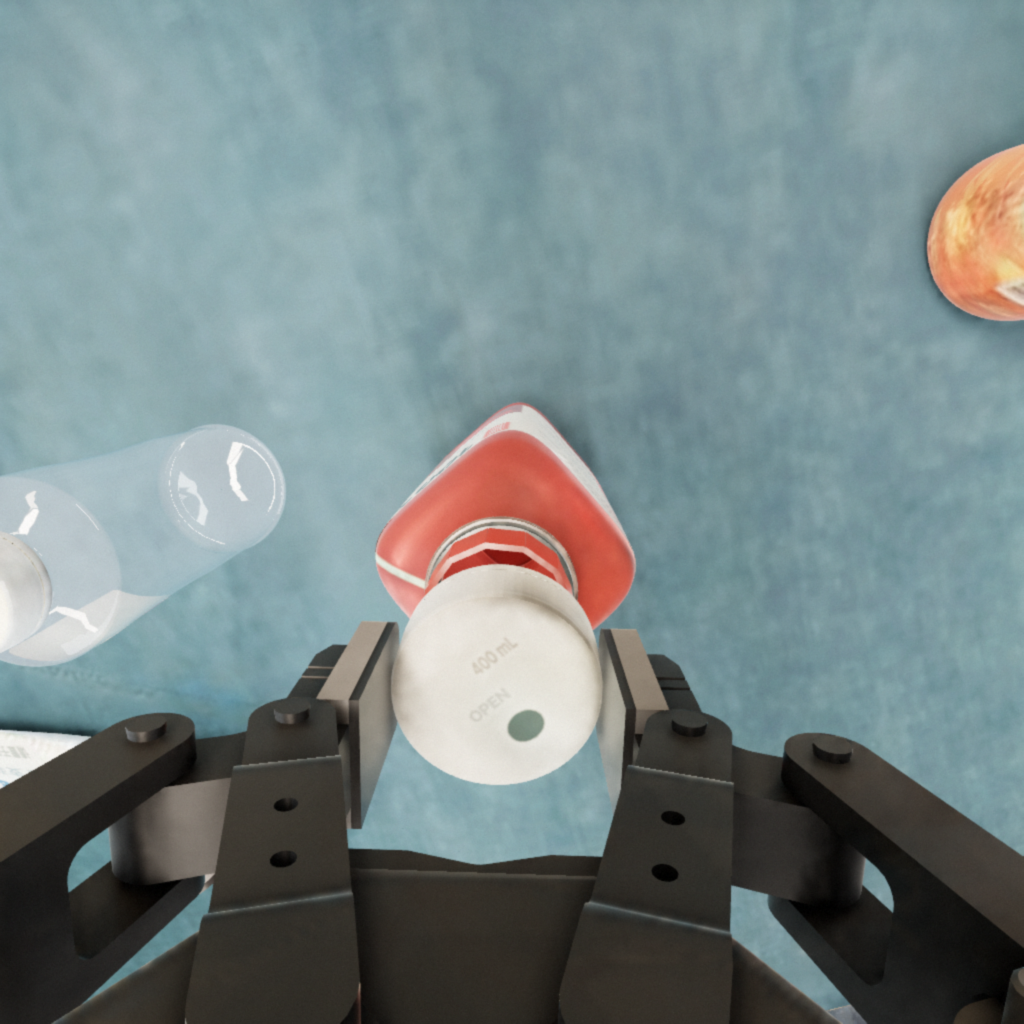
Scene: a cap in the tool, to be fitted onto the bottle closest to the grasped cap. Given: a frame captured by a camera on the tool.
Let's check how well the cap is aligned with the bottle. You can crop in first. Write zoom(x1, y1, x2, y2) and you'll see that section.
zoom(330, 440, 670, 780)
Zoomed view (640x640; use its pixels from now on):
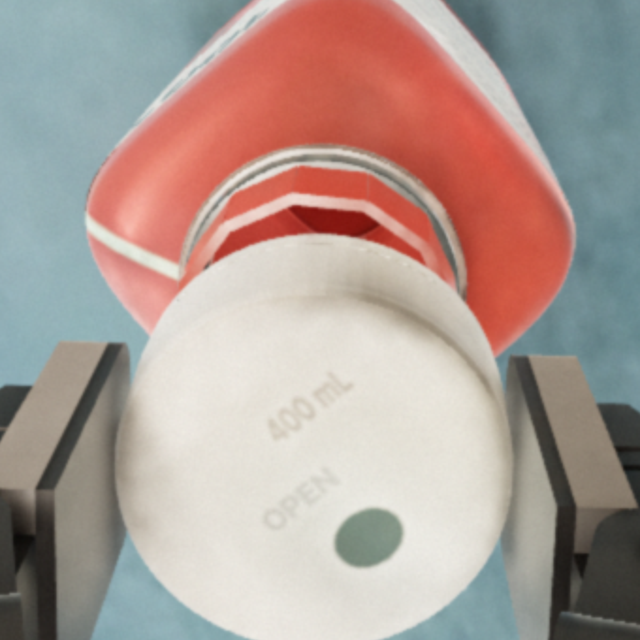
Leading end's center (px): (319, 403)
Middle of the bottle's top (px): (315, 331)
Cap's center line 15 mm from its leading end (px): (314, 469)
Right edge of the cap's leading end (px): (499, 423)
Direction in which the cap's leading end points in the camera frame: [0.02, -0.27, 0.96]
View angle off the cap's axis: 26°
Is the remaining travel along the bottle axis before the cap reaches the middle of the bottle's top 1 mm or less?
No
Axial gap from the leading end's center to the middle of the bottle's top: 14.8 mm
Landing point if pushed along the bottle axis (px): (323, 356)
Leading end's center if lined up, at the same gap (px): (309, 376)
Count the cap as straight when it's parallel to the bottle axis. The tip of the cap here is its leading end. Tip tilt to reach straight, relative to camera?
3° away from the camera.
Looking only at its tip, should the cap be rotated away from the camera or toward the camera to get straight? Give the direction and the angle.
Away from the camera, 3°
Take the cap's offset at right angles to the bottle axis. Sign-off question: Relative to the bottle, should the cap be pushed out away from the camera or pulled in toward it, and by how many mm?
In toward the camera, 3.0 mm
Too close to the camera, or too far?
Too far.
